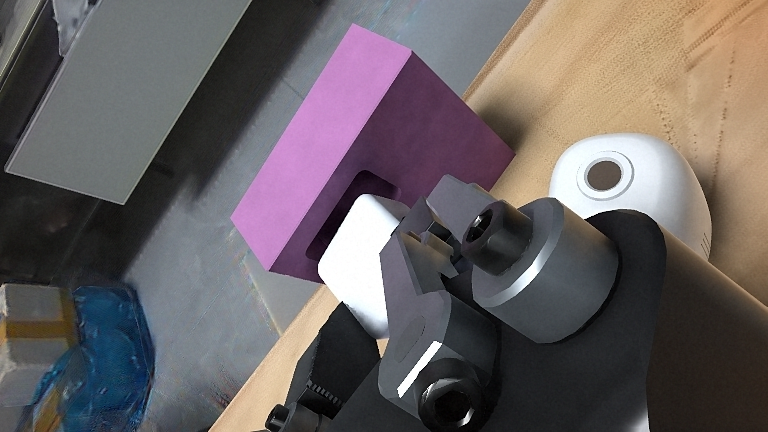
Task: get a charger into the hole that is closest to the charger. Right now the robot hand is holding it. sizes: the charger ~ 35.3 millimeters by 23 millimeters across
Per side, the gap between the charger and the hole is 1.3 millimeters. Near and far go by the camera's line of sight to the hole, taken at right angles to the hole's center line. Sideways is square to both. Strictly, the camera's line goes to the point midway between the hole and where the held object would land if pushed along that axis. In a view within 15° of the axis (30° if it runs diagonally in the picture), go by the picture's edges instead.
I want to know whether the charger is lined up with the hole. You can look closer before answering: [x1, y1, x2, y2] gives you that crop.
[210, 130, 410, 330]
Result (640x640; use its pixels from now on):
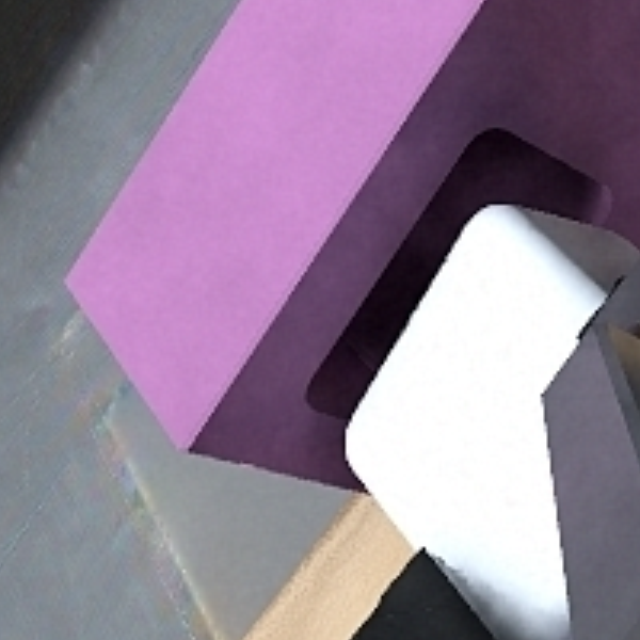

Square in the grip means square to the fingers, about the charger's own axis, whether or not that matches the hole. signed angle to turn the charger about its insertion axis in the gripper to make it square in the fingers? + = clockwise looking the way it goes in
+6.8°

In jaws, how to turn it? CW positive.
+6.8°

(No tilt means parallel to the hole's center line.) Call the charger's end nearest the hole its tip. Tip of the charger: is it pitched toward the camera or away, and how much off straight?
Toward, 3.7°

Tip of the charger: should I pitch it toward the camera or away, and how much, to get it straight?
Away, 3.7°

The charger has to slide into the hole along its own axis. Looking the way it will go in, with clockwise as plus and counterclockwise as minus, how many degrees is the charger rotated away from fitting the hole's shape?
-7.6°

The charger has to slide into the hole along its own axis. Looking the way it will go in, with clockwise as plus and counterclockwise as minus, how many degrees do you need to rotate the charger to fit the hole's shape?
+7.6°

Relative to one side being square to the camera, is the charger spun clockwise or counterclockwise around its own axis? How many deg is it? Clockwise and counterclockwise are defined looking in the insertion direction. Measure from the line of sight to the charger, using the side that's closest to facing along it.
25.1 degrees counterclockwise

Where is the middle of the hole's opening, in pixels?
(464, 296)

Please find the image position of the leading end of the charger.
(469, 328)

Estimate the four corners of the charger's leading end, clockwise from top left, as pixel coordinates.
(472, 194), (600, 228), (466, 444), (331, 433)

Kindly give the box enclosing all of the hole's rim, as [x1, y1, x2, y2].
[293, 118, 622, 449]

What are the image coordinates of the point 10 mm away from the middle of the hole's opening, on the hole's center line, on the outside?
(512, 343)

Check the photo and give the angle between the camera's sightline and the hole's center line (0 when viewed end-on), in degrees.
47.8

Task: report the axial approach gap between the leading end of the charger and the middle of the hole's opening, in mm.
3.5

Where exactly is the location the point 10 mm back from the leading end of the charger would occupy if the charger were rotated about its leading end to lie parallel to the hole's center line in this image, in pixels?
(517, 377)

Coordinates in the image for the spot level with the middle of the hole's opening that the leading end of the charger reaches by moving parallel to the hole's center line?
(452, 312)
